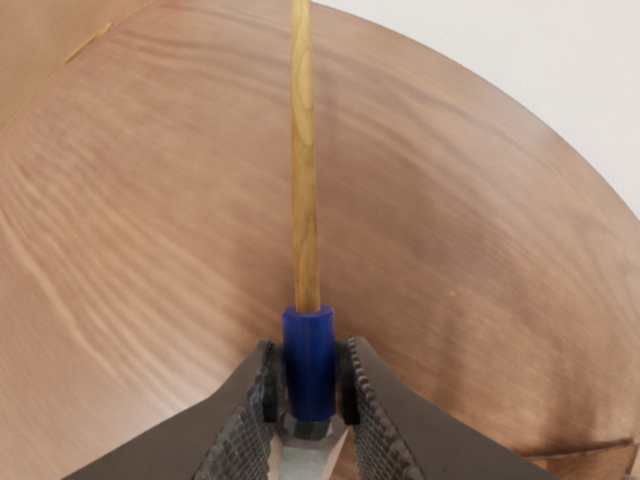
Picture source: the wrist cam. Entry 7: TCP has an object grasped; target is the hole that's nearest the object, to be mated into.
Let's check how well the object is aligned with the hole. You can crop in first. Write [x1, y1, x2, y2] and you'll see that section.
[200, 280, 400, 480]
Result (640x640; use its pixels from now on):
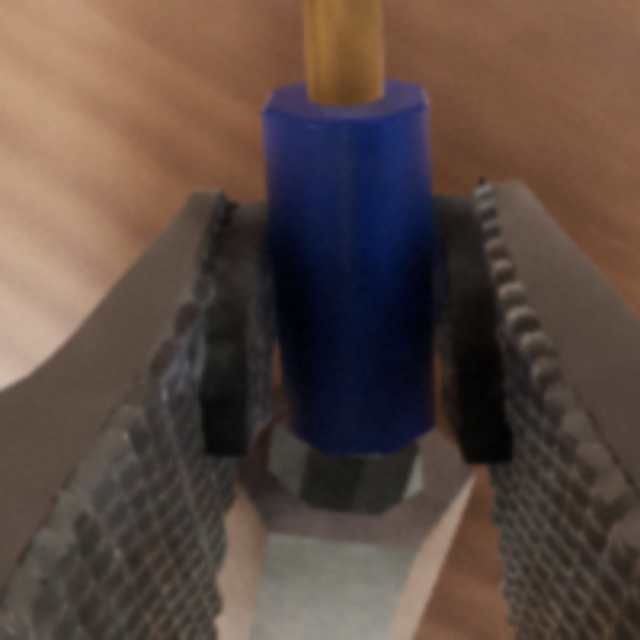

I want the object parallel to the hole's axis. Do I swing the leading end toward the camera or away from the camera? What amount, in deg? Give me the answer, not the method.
away, 6 degrees

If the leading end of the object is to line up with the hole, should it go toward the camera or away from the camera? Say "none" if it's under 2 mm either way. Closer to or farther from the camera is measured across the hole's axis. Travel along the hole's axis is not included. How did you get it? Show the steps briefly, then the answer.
Leading end at (361,417), hole at (346,458)
Gap along the axis ≈ 6.3 mm
Pushed straight in, it lands at (350,457)
Its miss has a component of 1.8 px away from the camera
Scale that way ≈ 6.23 px/mm
Offset = 1.8 / 6.23 = 0.3 mm
Final answer: none

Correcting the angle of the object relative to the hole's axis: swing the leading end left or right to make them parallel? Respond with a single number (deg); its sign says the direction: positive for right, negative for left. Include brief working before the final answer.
Leading end at (361,417)
30 mm back along its center line: (348,156)
If it were straight, that would be at (418,179)
The difference has a component of 74.9 px left
At about 10.94 px/mm, that's 74.9 / 10.94 = 6.8 mm
Its rear end leans asin(6.8 / 30) = 13° that way, so its leading end points right
Final answer: -13

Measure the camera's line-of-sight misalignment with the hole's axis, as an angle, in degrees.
45 degrees
